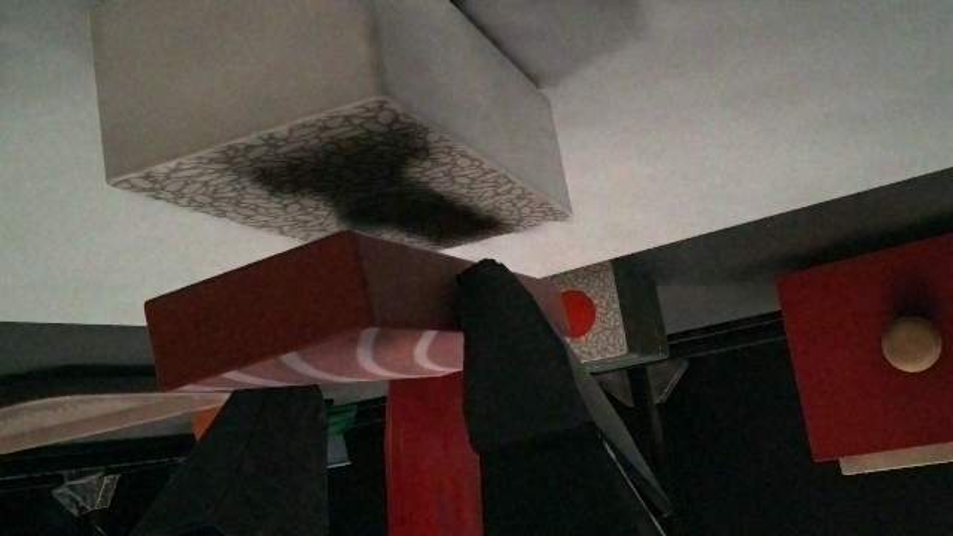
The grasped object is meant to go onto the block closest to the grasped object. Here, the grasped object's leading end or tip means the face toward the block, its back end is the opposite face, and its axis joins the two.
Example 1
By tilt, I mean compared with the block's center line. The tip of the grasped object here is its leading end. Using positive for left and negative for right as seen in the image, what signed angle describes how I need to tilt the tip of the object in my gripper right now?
-4°

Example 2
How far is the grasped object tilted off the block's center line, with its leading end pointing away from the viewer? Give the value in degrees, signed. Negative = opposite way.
0

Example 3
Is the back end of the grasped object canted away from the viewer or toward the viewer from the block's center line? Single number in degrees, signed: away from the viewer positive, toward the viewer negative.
0
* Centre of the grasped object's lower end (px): [400, 289]
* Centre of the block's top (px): [388, 216]
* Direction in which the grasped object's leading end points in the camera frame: [-0.25, -0.95, 0.17]
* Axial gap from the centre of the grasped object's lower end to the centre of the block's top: 10.3 mm
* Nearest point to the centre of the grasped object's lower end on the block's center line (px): [400, 289]
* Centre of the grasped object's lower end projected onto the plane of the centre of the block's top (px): [387, 216]
